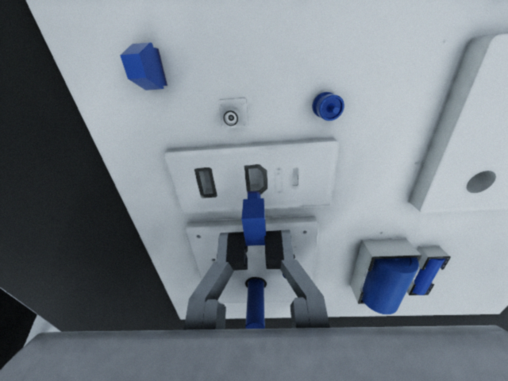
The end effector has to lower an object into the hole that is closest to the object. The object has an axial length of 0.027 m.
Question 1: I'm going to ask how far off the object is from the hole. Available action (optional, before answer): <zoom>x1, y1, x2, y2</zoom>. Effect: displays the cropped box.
<zoom>200, 150, 300, 250</zoom>
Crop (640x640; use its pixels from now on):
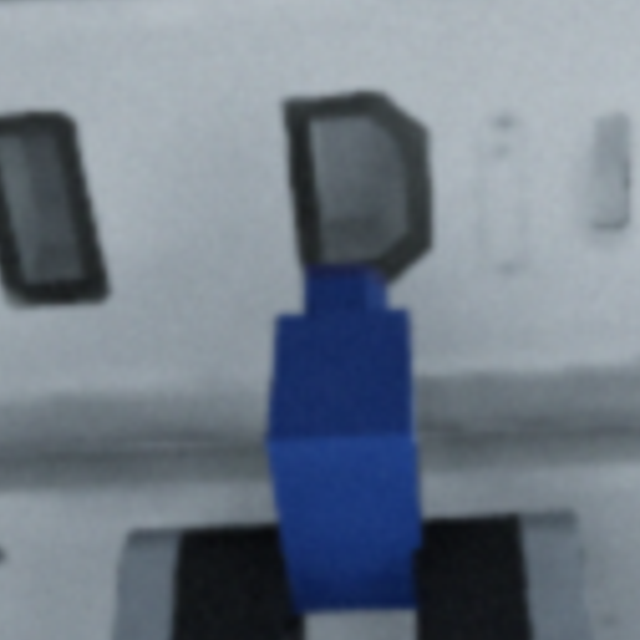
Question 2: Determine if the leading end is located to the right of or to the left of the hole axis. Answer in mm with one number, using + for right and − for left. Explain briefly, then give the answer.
Leading end at (352, 330), hole at (360, 193)
Gap along the axis ≈ 18.6 mm
Pushed straight in, it lands at (355, 241)
Its miss has a component of 3.9 px left
Scale that way ≈ 8.84 px/mm
Offset = 3.9 / 8.84 = 0.4 mm
=> -0.4
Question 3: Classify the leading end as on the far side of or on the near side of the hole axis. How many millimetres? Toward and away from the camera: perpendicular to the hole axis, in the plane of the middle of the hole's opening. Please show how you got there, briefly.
Leading end at (352, 330), hole at (360, 193)
Gap along the axis ≈ 18.6 mm
Pushed straight in, it lands at (355, 241)
Its miss has a component of 47.7 px to the far side
Scale that way ≈ 7.79 px/mm
Offset = 47.7 / 7.79 = 6.1 mm
=> 6.1 mm to the far side
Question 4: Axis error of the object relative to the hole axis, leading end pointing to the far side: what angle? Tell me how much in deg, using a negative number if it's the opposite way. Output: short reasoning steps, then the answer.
If it were straight, the object would be seen about 33° from end-on
It's seen about 39° from end-on
Its tail end leans 39 - 33 = 6° to the far side, so its leading end points to the near side
=> -6
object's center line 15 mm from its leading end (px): (350, 433)
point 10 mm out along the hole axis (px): (359, 237)
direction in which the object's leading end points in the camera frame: [0.01, -0.58, 0.81]
